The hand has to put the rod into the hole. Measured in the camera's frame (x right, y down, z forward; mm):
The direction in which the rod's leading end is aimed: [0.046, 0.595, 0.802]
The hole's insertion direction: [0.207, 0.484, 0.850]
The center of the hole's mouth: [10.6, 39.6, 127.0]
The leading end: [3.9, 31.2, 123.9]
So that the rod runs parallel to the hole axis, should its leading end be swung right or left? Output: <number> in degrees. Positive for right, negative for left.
9

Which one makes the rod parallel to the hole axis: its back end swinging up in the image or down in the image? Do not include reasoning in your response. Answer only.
Down

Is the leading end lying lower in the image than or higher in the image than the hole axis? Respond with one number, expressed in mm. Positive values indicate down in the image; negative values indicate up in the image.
-5.8

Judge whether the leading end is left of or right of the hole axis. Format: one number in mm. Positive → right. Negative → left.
-5.1
